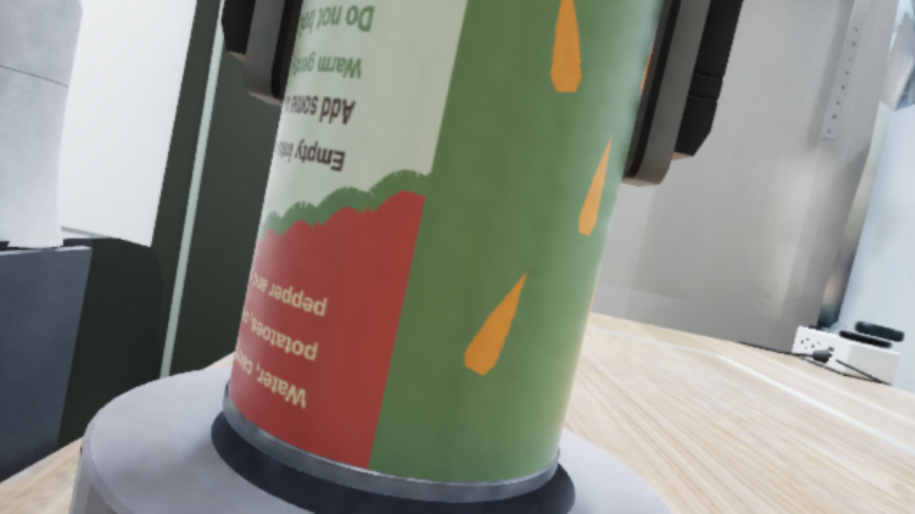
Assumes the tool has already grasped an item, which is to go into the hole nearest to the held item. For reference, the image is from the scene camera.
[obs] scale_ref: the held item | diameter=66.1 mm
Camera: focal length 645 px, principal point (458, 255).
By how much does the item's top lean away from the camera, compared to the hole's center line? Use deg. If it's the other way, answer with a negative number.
-2
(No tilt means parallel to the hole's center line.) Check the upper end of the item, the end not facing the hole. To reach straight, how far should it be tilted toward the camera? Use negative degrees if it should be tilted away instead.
-2°
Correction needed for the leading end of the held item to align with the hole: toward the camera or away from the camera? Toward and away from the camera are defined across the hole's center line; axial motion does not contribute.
toward
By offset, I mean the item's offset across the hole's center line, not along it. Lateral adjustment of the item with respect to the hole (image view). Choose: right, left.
Right
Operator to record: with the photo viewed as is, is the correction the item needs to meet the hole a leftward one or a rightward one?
Rightward
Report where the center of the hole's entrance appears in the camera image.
(398, 445)
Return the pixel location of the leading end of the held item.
(394, 420)
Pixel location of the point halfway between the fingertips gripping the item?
(455, 134)
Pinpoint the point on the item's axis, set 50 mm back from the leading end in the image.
(447, 175)
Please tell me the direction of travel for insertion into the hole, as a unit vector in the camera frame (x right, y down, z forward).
[-0.21, 0.98, 0.05]
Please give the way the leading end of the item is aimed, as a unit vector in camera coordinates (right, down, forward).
[-0.21, 0.97, 0.07]
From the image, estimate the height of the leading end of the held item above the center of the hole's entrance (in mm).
2.2 mm
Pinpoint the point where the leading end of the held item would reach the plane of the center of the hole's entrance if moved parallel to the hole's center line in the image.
(392, 431)
